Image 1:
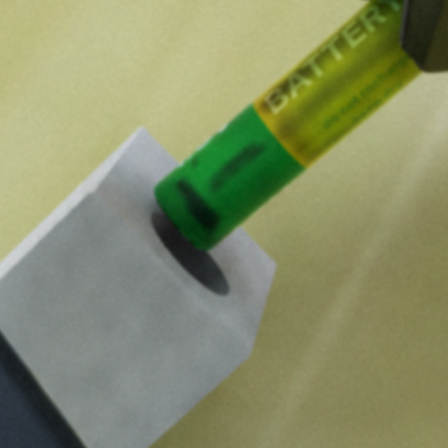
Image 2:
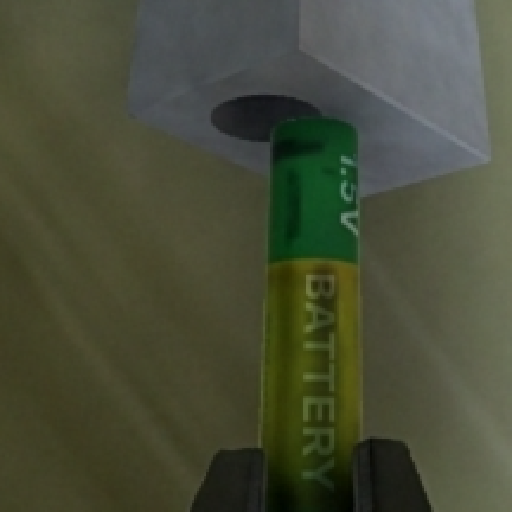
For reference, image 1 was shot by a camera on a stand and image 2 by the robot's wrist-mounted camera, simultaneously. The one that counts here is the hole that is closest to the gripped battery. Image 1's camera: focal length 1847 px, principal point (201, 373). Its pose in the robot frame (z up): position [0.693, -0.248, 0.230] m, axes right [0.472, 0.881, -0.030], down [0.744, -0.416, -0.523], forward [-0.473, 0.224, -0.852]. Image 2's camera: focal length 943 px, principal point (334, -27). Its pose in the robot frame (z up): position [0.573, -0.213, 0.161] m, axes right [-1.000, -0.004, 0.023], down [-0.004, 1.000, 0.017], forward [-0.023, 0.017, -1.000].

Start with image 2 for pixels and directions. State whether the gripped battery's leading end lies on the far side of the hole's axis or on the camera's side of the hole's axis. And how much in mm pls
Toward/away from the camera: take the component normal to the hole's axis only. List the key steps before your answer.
Image 2: leading end at (314, 129), hole at (267, 119)
Image 1: leading end at (179, 221), hole at (190, 253)
Let g be the gap along the axis, d the offset away from image 2's camera, and s the offset to the right in image 2
s ≈ 5.6 mm
In image 2 it looks 1.1 mm out along the axis: 0.91 g + 0.42 d - 0.01 s = 1.1
In image 1 it looks -3.8 mm across the axis (down is positive): 0.56 d - 0.83 s = -3.8
Solving: g = 0.6 mm, d = 1.5 mm
Answer: far side, 1.5 mm

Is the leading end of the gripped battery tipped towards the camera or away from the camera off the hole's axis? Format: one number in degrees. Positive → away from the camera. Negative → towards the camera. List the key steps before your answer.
If it were straight, the gripped battery would be seen about 66° from end-on
It's seen about 70° from end-on
Its back end leans 70 - 66 = 4° away from the camera, so its leading end points towards the camera
Answer: -4

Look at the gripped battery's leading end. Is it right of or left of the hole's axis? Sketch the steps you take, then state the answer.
Leading end at (314, 129), hole at (267, 119)
Gap along the axis ≈ 0.6 mm
Pushed straight in, it lands at (314, 125)
Its miss has a component of 47.8 px right
Scale that way ≈ 8.51 px/mm
Offset = 47.8 / 8.51 = 5.6 mm
Answer: right
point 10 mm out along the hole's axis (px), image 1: (250, 197)
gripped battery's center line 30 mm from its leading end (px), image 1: (371, 57)
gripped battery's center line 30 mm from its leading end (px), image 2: (311, 408)
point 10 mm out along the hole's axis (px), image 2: (264, 202)
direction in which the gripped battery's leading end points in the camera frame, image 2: [0.00, -0.87, 0.49]
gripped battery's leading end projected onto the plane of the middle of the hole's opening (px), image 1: (176, 224)
